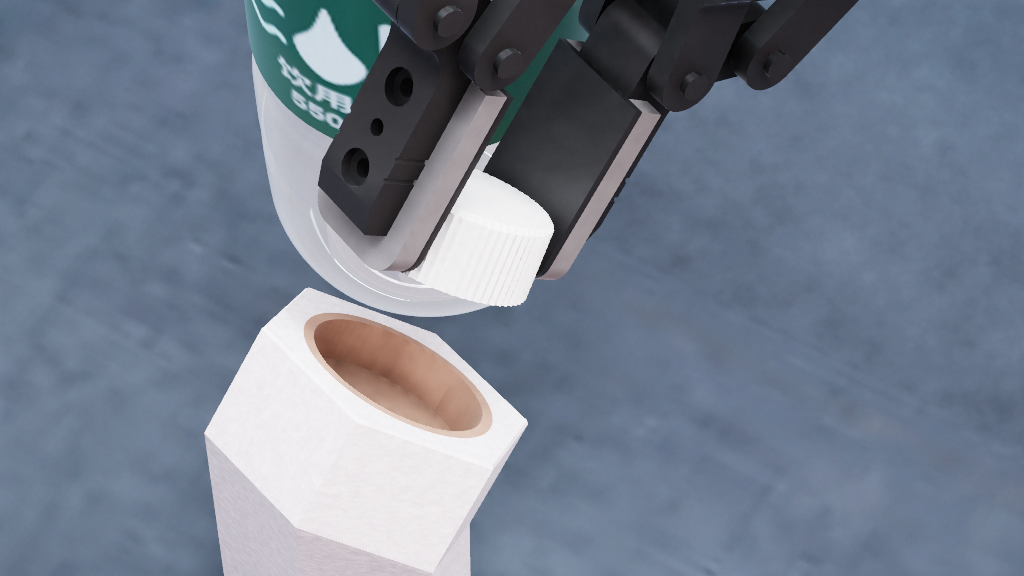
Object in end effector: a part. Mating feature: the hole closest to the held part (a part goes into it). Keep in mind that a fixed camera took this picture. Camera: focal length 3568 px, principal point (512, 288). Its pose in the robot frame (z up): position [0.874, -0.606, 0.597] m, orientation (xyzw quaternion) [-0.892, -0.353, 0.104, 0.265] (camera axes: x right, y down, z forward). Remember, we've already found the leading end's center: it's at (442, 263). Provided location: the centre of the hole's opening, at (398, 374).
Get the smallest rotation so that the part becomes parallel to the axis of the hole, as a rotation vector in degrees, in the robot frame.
[1, 5, -5]

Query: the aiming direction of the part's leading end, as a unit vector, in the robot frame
[0.13, -0.69, -0.71]

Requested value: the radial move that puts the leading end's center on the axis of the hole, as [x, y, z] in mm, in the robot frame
[0.7, 3.9, -3.7]

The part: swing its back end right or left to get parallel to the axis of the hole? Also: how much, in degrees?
6 degrees right

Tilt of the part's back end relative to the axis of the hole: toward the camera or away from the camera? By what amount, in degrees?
4 degrees away

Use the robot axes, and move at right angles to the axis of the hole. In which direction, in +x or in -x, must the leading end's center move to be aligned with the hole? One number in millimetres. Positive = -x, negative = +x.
-0.7

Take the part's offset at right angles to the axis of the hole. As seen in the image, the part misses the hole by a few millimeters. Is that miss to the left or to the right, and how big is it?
To the left, 2.9 mm

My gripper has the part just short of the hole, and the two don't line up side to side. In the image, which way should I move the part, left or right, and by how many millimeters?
Right, 2.9 mm

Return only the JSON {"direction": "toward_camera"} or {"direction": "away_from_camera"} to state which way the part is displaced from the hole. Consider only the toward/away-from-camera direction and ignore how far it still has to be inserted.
{"direction": "toward_camera"}
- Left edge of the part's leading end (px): (358, 227)
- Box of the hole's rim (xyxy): [313, 319, 482, 431]
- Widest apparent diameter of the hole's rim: 190 px
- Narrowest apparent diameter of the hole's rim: 70 px
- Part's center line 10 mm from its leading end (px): (464, 211)
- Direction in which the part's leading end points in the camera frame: [-0.38, 0.88, 0.28]
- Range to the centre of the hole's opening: 62.0 cm
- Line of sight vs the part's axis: 74 degrees
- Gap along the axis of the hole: 23.4 mm
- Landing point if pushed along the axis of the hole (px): (379, 374)
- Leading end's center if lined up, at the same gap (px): (461, 264)
